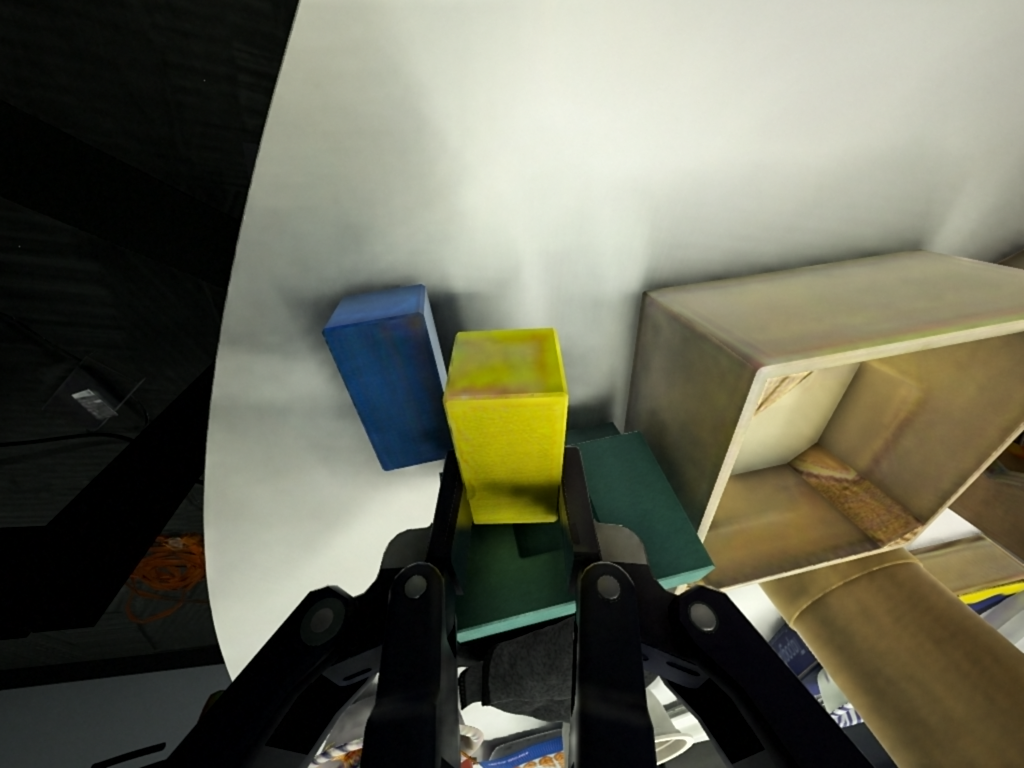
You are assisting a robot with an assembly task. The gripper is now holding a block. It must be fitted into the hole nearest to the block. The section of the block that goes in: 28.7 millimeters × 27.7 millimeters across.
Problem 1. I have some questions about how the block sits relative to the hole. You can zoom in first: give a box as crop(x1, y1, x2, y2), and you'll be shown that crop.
crop(400, 260, 750, 610)
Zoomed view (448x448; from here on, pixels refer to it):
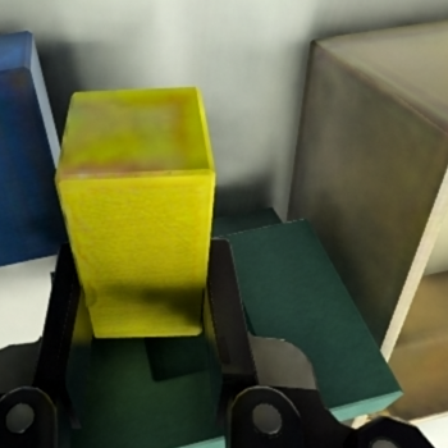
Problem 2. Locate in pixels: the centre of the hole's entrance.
(193, 316)
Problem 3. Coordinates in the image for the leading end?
(146, 291)
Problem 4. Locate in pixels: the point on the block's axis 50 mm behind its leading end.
(135, 161)
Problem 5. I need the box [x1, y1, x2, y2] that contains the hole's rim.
[131, 260, 264, 383]
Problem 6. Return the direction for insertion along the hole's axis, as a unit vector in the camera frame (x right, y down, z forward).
[0.05, 0.67, 0.74]
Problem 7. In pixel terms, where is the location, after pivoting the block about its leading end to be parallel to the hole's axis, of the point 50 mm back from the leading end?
(135, 178)
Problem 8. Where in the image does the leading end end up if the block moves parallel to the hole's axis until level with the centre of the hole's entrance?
(147, 300)
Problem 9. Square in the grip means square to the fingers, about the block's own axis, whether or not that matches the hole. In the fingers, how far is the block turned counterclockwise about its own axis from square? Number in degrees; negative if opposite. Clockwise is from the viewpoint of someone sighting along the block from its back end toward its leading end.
1
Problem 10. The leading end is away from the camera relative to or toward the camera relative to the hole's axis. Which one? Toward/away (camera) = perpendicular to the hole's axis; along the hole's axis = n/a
away
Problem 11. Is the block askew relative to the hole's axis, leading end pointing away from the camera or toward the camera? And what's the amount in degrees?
toward, 6 degrees
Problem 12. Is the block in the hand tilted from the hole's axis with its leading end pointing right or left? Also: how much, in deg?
0 degrees
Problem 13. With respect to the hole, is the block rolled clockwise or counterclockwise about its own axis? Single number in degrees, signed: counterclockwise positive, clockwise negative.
-11
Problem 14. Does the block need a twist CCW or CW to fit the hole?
It needs an 11° twist CCW.
